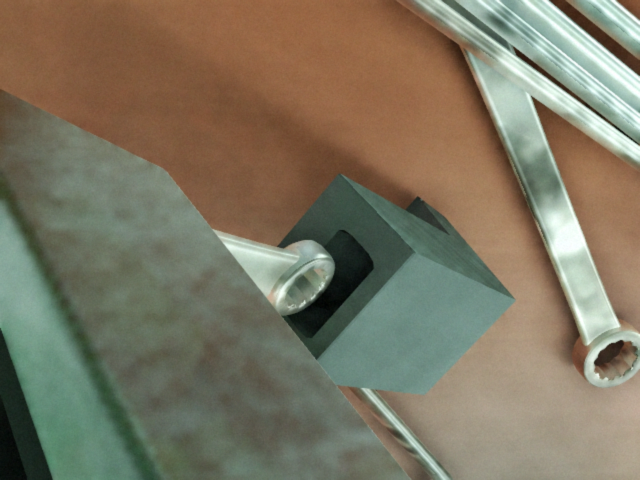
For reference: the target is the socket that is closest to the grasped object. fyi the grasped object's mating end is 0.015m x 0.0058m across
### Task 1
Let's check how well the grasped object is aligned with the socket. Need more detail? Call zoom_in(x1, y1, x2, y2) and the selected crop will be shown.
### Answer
zoom_in(190, 190, 440, 440)
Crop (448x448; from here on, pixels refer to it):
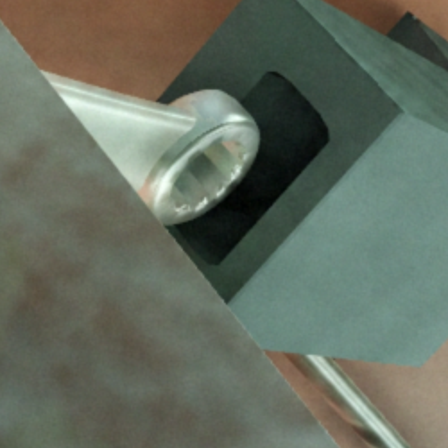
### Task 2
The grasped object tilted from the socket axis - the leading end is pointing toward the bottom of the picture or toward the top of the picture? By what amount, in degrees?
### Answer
2° up
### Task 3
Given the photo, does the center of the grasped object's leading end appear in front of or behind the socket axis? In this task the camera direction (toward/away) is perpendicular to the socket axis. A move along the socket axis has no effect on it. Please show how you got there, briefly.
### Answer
Leading end at (226,166), socket at (242,167)
Gap along the axis ≈ 1.6 mm
Pushed straight in, it lands at (234,169)
Its miss has a component of 7.3 px away from the viewer
Scale that way ≈ 7.58 px/mm
Offset = 7.3 / 7.58 = 1.0 mm
So: Behind
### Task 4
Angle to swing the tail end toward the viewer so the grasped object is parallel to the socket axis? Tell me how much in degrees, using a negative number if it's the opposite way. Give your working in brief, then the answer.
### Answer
If it were straight, the grasped object would be seen about 35° from end-on
It's seen about 30° from end-on
Its tail end leans 35 - 30 = 5° toward the viewer, so its leading end points away from the viewer
So: -5
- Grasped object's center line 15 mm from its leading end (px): (151,148)
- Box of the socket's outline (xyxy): [155, 63, 336, 273]
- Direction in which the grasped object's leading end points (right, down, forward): [0.49, 0.17, 0.86]
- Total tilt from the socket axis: 5°
